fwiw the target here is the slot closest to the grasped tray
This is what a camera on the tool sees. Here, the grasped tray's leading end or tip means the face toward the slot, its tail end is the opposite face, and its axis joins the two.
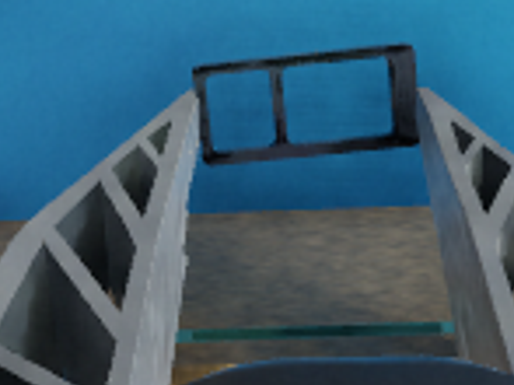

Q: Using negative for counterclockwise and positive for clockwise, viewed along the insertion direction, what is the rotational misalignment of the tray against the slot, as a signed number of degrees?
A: -9°

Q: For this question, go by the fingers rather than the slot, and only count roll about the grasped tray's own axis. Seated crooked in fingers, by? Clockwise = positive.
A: -9°

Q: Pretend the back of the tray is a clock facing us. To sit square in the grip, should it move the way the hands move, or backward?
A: It should move the way the hands move, 9°.

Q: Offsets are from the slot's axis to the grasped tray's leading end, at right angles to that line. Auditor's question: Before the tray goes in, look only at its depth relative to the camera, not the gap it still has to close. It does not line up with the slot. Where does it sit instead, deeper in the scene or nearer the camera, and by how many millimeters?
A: Deeper in the scene, 13.1 mm

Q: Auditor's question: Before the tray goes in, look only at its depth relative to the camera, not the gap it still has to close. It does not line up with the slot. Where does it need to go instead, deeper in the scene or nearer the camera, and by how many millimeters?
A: Nearer the camera, 13.1 mm
